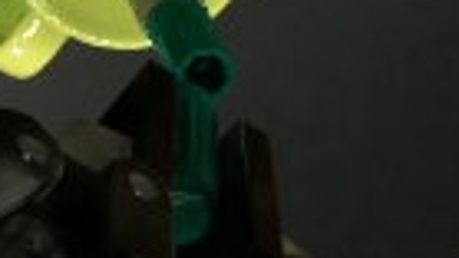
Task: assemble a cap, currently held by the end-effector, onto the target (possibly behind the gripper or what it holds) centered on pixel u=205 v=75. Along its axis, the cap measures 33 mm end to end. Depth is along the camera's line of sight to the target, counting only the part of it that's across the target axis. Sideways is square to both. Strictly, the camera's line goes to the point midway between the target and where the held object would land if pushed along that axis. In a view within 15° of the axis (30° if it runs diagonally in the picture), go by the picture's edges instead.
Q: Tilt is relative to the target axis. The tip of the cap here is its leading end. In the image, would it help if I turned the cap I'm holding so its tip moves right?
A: No
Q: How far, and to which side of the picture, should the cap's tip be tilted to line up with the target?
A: 12.0° to the left
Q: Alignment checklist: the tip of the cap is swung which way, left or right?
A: right
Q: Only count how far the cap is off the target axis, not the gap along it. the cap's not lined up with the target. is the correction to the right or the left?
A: to the right
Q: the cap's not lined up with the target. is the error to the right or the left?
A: to the left
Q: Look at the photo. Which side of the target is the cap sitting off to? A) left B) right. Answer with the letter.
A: A
